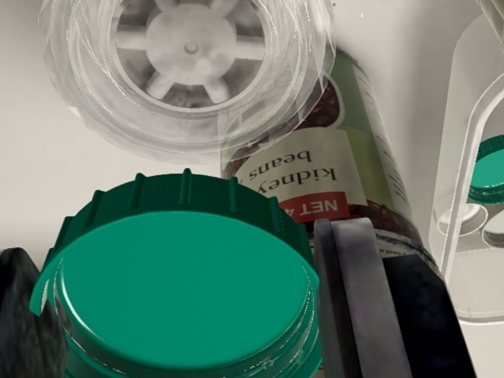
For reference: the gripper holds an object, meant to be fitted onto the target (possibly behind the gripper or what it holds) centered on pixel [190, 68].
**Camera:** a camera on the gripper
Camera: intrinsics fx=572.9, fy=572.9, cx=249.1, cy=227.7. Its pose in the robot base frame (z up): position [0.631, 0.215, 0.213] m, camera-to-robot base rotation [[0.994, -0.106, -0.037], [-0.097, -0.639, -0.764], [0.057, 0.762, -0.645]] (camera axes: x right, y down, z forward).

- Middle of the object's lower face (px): [186, 279]
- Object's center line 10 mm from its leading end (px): [183, 328]
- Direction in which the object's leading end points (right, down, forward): [-0.04, -0.58, 0.81]
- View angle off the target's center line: 34°
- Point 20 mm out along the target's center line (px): [189, 153]
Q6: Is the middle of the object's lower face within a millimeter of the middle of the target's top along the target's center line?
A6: No
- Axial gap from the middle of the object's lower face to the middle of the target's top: 28.6 mm
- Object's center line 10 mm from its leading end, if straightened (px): [185, 338]
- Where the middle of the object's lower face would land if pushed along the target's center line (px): [188, 149]
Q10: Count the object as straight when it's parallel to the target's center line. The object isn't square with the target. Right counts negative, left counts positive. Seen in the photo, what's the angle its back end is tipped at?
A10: 2°
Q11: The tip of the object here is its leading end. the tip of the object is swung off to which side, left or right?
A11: right
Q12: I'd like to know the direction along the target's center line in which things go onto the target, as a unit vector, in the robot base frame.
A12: [0.00, 0.00, -1.00]
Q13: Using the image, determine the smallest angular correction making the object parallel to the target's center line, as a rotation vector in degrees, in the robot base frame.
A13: [14, -1, 0]
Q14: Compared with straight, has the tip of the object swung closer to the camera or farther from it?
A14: farther
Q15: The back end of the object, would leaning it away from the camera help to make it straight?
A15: Yes
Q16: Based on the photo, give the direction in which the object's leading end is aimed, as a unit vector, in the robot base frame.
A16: [-0.01, -0.24, -0.97]
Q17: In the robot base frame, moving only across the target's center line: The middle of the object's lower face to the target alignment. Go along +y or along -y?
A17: +y
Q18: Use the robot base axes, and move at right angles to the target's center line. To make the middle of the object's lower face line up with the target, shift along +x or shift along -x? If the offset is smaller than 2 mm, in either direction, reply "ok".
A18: +x
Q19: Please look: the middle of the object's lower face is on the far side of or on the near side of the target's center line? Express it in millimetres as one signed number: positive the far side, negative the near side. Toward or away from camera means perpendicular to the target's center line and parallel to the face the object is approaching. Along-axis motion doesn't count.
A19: 17.2
